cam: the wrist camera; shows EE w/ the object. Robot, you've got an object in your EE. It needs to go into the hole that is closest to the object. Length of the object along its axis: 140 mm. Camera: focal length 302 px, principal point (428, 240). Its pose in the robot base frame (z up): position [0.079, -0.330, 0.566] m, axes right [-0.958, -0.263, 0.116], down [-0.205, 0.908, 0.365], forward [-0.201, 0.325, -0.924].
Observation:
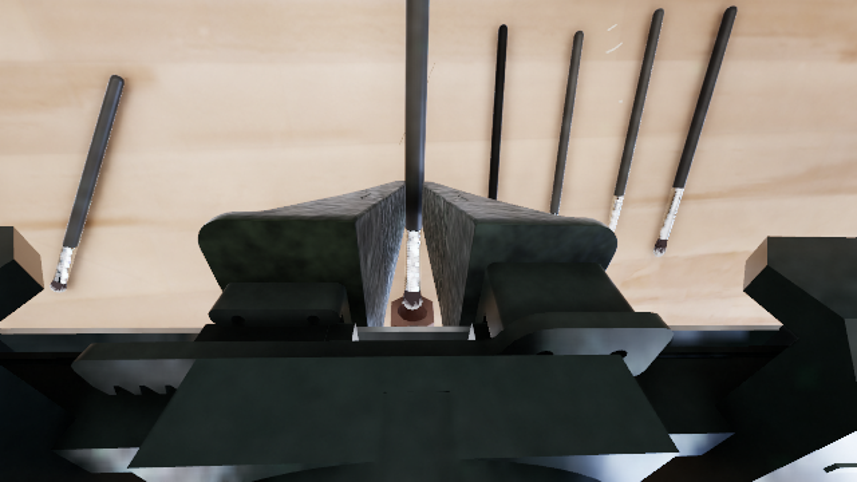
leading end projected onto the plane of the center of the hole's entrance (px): (412, 310)
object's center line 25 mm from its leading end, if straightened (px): (412, 281)

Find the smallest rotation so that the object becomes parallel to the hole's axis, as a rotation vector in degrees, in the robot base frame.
[-9, -2, 1]
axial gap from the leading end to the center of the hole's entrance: 2.0 mm

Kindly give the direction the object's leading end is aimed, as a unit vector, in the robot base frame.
[-0.24, 0.94, -0.25]

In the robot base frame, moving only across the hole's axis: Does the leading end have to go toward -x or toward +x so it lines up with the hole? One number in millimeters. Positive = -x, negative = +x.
-0.1
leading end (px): (412, 308)
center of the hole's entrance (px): (412, 311)
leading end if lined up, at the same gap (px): (412, 309)
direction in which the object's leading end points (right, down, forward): [-0.04, 0.81, 0.59]

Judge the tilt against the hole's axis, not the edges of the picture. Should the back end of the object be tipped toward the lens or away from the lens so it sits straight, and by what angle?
Toward the lens, 10°

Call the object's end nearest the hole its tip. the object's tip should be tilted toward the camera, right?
no
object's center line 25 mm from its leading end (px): (413, 274)
